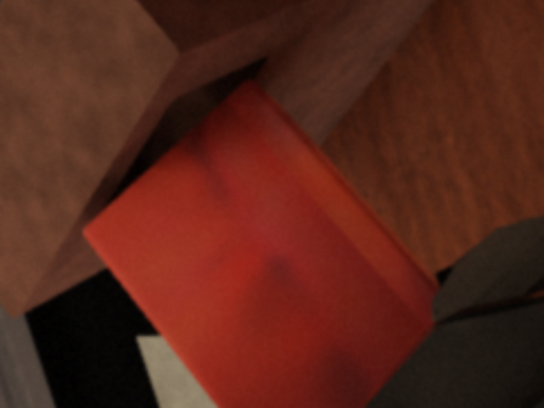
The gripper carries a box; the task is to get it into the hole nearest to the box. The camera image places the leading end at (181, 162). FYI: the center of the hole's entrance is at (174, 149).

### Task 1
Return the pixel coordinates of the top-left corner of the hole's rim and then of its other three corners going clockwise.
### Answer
(173, 98), (270, 54), (175, 192), (82, 241)

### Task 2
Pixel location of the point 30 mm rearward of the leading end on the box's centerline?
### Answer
(327, 350)

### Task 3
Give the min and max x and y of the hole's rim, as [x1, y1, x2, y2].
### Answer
[82, 54, 270, 241]

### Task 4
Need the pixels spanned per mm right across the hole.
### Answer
7.9

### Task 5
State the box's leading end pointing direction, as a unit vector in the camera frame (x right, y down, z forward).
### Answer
[-0.60, -0.70, 0.39]

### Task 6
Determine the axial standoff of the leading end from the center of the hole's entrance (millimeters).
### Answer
2.6 mm

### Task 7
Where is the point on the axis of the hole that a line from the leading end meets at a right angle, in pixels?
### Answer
(187, 164)

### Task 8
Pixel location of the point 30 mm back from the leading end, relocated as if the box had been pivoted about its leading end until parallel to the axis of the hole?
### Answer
(335, 351)

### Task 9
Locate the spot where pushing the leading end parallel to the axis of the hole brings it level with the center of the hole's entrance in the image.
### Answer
(168, 147)

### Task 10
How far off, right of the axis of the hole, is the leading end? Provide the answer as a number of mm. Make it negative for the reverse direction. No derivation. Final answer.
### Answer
-0.4

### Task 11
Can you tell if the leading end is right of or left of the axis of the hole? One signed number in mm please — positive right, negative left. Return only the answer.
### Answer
-0.4

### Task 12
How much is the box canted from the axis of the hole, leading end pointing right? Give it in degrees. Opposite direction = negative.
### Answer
1

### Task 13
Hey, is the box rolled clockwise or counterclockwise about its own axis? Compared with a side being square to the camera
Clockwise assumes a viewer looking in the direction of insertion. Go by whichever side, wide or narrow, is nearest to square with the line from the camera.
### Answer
Counterclockwise

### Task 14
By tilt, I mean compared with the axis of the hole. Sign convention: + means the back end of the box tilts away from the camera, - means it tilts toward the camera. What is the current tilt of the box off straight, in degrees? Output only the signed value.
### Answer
-8

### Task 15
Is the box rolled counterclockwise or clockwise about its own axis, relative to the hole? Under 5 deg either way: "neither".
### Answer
Clockwise

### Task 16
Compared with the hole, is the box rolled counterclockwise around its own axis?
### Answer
No
